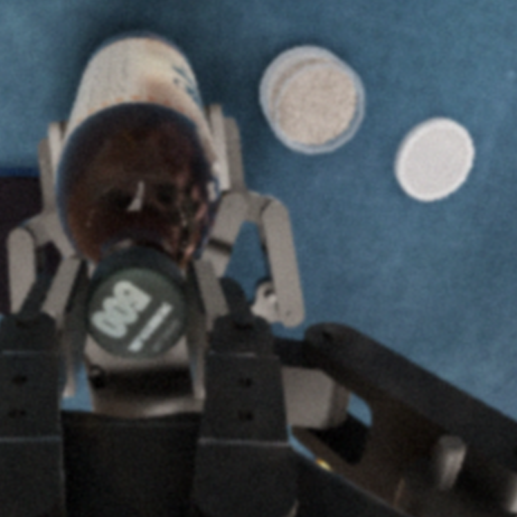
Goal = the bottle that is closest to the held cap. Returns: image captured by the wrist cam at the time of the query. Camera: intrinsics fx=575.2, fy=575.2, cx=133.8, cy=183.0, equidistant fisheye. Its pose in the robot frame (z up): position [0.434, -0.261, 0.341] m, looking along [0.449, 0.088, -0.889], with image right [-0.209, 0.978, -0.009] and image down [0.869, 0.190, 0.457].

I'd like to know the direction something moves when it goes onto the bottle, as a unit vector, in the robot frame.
[0.00, 0.00, -1.00]
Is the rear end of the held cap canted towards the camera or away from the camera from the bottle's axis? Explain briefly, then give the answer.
If it were straight, the held cap would be seen about 38° from end-on
It's seen about 24° from end-on
Its rear end leans 38 - 24 = 14° towards the camera, so its leading end points away from the camera
Answer: towards
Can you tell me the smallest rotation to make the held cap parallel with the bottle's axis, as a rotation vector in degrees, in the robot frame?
[-3, 14, 0]
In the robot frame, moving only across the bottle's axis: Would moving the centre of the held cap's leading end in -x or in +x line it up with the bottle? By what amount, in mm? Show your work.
Move right ≈ 0.0 mm, along [-0.21, 0.98, 0.00]
Move away from the camera ≈ 0.6 mm, along [0.98, 0.21, 0.00]
x: 0.0 × -0.21 + 0.6 × 0.98 = 0.6 mm
Answer: +x, 0.6 mm
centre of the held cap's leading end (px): (137, 292)
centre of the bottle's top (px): (137, 272)
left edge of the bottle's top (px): (96, 271)
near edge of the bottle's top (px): (137, 238)
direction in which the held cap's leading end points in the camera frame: [0.02, -0.23, 0.97]
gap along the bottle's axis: 10.7 mm
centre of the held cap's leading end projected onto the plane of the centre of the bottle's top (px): (137, 270)
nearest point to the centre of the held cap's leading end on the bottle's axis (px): (136, 294)
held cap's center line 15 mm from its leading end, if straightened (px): (136, 326)
